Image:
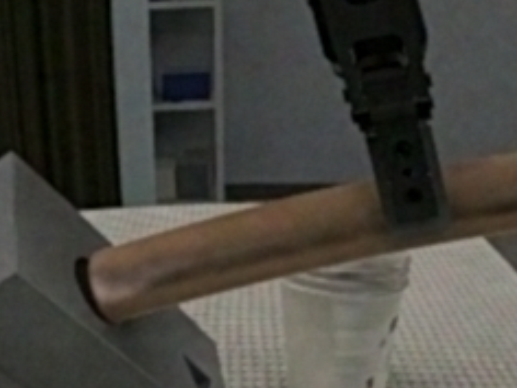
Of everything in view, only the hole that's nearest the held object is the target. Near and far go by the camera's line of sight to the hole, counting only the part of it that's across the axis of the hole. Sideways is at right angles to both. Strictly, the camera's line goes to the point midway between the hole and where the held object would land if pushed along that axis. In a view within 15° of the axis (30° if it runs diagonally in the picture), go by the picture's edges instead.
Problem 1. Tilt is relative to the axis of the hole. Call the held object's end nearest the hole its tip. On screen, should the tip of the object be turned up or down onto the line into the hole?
down
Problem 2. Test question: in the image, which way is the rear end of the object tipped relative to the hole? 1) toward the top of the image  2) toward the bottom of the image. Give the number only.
2
